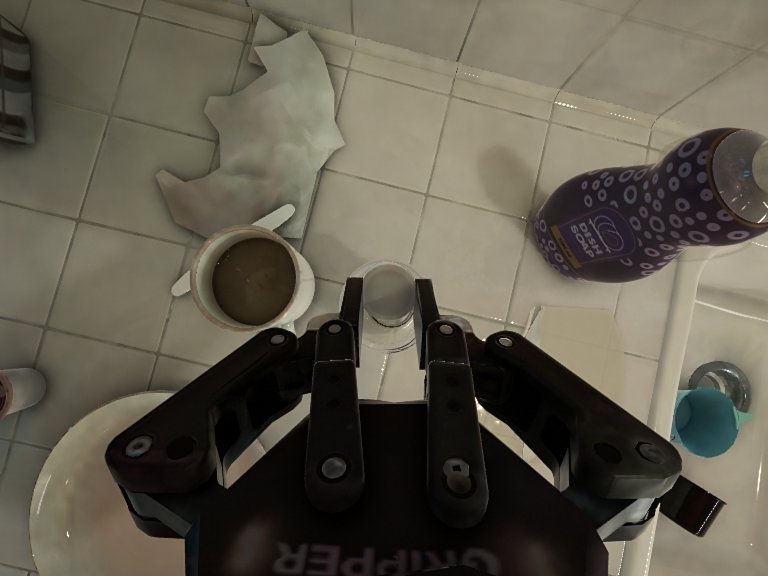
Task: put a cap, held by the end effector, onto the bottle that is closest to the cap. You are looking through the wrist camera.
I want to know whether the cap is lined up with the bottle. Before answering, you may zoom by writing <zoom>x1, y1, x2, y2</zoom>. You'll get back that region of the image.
<zoom>330, 220, 460, 350</zoom>
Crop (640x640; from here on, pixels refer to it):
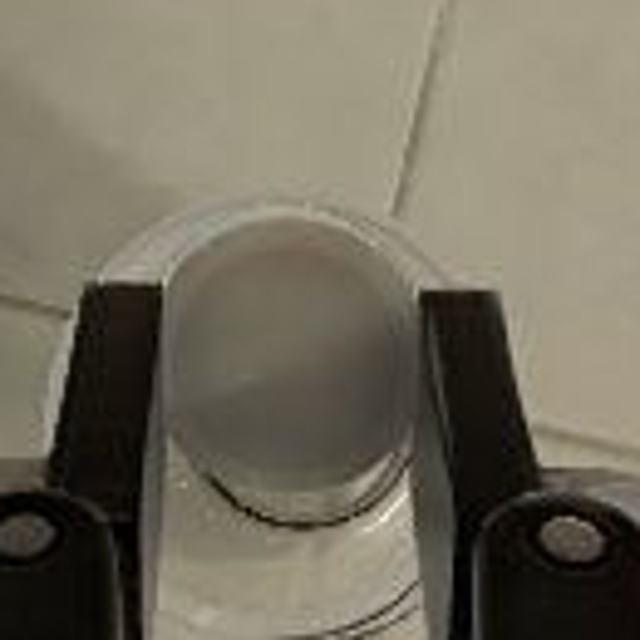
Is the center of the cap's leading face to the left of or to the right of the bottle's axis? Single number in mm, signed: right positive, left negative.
-4.0
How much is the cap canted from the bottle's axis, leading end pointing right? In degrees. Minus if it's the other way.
1
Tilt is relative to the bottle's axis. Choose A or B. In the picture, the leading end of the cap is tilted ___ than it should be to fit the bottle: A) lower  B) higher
B
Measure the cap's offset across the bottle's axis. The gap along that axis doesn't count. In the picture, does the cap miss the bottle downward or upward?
It misses upward in the picture.
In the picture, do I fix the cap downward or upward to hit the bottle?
Fix it downward in the picture.
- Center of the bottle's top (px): (305, 412)
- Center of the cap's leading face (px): (283, 339)
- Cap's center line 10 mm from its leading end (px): (286, 355)
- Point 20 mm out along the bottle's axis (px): (319, 408)
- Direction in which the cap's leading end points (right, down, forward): [-0.02, -0.15, 0.99]
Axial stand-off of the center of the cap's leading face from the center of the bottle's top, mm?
Can't tell exactly when looking along the axis: probably 9 to 31 mm. A look from the side would settle it.
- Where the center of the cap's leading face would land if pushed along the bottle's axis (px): (268, 354)
